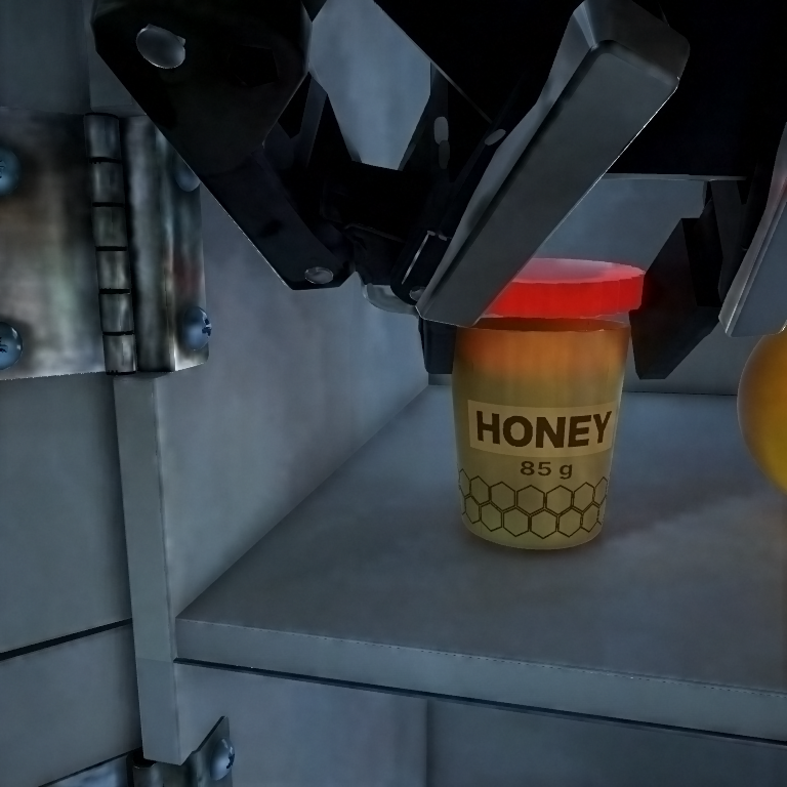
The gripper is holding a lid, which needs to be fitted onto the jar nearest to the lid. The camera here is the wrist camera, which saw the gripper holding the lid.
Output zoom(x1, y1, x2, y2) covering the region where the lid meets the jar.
zoom(380, 40, 760, 420)
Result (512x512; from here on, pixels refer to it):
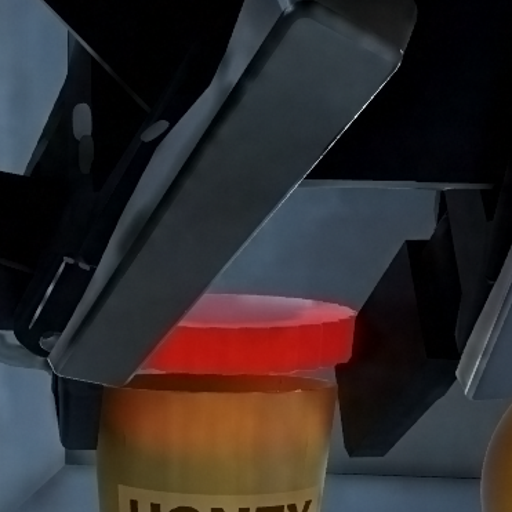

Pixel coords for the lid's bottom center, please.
(213, 349)

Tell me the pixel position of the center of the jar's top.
(210, 381)

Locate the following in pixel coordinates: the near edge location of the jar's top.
(210, 392)

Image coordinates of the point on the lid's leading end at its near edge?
(212, 375)

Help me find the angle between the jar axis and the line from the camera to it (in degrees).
85 deg

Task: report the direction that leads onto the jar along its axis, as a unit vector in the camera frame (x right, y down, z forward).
[0.01, 0.98, 0.19]

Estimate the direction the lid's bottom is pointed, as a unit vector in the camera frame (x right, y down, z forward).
[0.01, 0.95, 0.30]

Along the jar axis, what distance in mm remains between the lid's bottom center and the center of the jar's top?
6 mm

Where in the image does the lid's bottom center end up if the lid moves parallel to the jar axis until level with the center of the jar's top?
(212, 380)

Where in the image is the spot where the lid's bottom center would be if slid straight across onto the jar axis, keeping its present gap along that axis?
(212, 350)

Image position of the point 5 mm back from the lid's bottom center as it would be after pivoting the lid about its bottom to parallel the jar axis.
(214, 322)

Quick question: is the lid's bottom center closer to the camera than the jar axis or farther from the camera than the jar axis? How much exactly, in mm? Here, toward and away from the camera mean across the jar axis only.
Can't tell exactly from this view: somewhere between 3 mm closer and 10 mm farther. I'd look again from closer, or from another side.

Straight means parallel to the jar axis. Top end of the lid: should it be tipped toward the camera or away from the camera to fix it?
away
